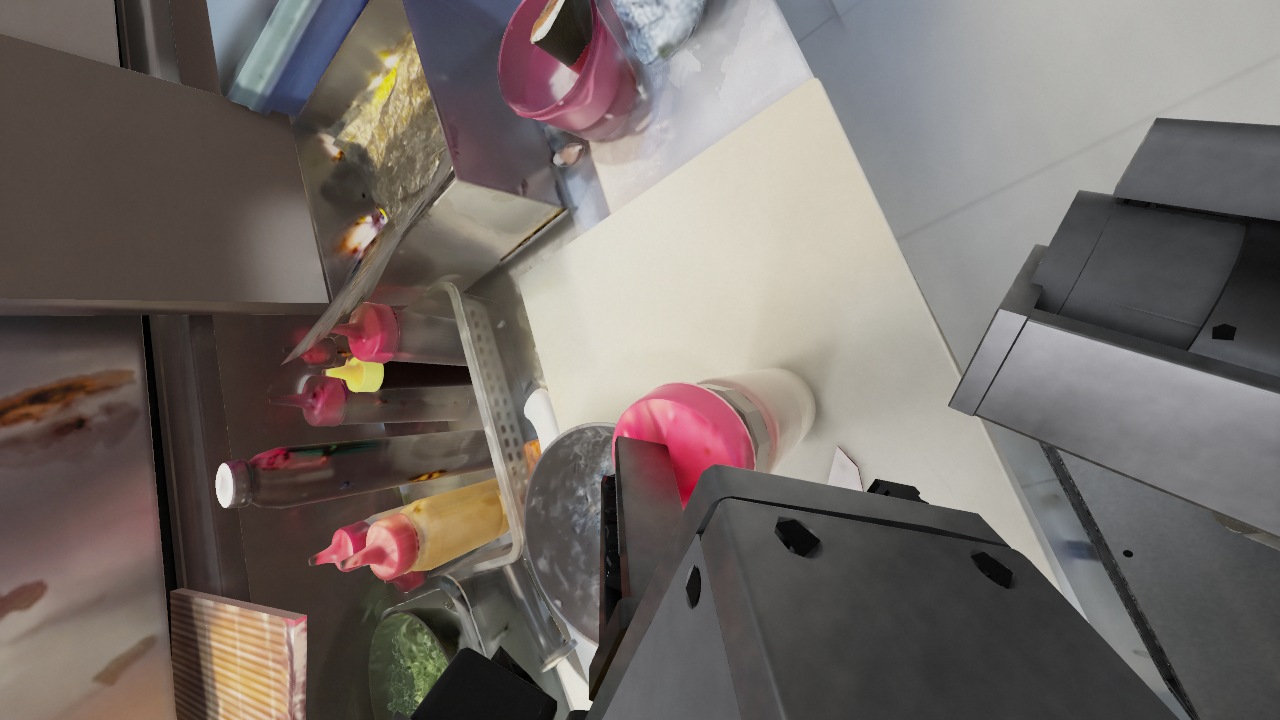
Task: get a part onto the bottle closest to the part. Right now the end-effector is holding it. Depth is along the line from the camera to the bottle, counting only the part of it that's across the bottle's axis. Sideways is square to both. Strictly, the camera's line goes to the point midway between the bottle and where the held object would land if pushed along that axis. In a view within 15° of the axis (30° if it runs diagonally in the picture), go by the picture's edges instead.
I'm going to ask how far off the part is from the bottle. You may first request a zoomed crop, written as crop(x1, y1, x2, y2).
crop(550, 310, 820, 580)
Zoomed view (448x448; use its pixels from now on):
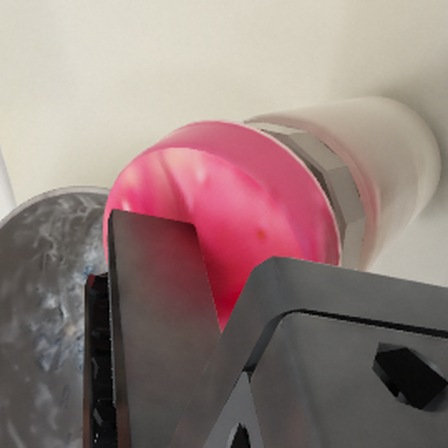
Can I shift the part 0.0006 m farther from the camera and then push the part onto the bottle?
No. That move goes the wrong way. Tilt the part's rear end 10° up in the image and 9° closer to the camera, pivoting on its leading end. Move the part 0.0006 m closer to the camera. Then guide it straight on.
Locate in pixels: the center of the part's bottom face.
(230, 232)
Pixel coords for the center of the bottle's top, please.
(247, 225)
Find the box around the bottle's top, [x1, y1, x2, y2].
[161, 125, 343, 326]
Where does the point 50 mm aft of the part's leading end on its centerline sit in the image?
(111, 316)
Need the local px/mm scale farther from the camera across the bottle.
3.3
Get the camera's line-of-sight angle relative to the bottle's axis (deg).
26°
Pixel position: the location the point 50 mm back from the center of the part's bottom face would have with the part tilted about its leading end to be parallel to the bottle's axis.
(123, 269)
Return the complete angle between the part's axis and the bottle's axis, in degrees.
13°
